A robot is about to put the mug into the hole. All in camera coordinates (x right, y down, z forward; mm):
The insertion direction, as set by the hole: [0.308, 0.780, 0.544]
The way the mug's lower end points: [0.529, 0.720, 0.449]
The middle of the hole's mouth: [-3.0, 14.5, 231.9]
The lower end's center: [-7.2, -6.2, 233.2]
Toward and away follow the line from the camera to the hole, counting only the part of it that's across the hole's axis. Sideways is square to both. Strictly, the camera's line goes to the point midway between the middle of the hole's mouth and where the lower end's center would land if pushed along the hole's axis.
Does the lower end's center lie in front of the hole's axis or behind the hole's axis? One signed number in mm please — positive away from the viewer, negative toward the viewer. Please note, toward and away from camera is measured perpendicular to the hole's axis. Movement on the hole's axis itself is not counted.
+12.3

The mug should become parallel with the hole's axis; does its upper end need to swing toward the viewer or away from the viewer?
toward

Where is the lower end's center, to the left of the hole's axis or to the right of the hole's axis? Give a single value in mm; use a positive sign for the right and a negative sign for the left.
+4.1

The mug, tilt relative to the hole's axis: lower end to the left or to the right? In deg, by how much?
right, 13.0°
